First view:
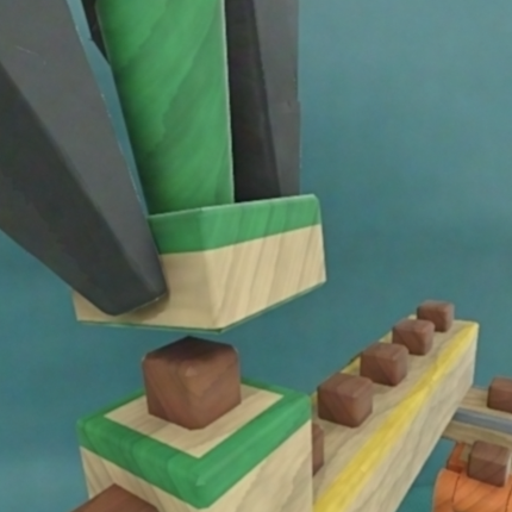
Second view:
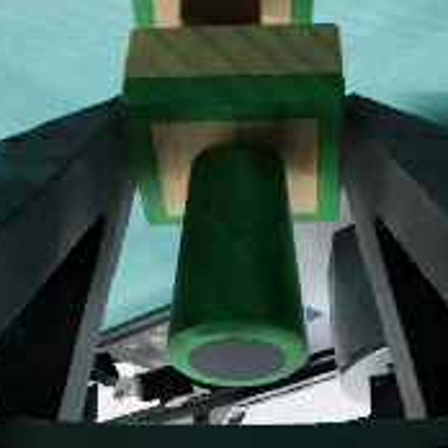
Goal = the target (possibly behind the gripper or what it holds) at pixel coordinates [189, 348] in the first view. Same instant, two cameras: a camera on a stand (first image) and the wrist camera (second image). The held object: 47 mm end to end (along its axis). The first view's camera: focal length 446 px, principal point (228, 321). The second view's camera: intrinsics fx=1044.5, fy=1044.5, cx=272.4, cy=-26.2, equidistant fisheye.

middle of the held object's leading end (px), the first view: (205, 304)
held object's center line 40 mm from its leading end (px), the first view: (166, 49)
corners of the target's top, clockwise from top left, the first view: (137, 354), (188, 333), (239, 343), (190, 368)
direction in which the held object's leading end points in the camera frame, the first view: [0.14, 0.96, 0.24]
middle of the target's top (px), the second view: (220, 44)
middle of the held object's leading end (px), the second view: (238, 90)
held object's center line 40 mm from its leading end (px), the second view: (237, 313)
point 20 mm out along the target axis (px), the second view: (218, 149)
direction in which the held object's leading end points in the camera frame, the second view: [-0.02, -0.68, 0.73]
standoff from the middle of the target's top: 7.6 mm
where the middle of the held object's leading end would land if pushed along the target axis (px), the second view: (238, 52)
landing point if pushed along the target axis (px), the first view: (209, 345)

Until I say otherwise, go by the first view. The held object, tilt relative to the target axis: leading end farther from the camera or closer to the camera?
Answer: closer

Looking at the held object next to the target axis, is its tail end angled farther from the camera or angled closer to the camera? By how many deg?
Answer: farther, 4 deg

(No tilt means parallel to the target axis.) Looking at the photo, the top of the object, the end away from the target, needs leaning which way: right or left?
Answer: right

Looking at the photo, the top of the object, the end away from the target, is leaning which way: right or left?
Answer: left

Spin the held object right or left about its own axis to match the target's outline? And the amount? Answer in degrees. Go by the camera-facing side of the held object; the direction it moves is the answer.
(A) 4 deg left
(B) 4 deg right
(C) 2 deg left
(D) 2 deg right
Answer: C

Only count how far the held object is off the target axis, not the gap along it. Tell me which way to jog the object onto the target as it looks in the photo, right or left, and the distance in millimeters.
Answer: Left, 3.6 millimeters

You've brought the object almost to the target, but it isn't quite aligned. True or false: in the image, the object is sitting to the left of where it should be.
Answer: False
